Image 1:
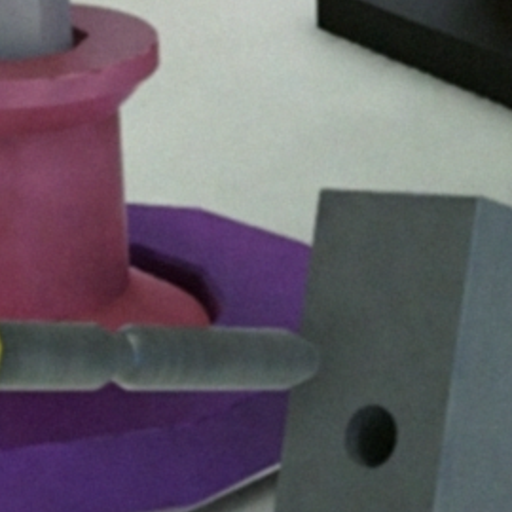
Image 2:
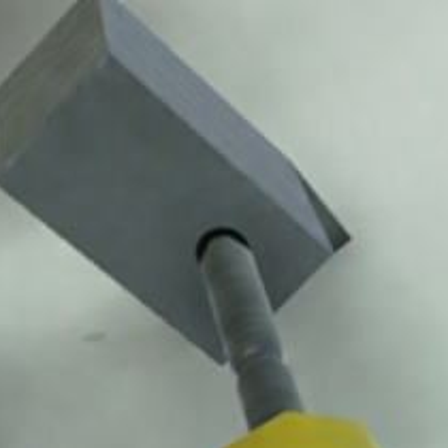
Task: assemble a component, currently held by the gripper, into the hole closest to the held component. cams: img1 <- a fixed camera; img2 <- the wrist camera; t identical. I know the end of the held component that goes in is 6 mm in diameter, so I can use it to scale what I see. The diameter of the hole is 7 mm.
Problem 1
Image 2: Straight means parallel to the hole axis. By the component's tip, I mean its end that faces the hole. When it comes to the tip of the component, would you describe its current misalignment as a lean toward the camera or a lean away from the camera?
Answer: Toward
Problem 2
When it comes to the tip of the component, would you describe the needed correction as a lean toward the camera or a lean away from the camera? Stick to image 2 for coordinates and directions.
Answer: Away
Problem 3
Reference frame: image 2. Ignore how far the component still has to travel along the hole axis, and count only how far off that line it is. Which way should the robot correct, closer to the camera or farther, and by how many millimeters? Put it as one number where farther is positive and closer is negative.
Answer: +8 mm
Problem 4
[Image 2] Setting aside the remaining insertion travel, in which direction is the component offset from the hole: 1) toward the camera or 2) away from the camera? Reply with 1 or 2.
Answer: 1
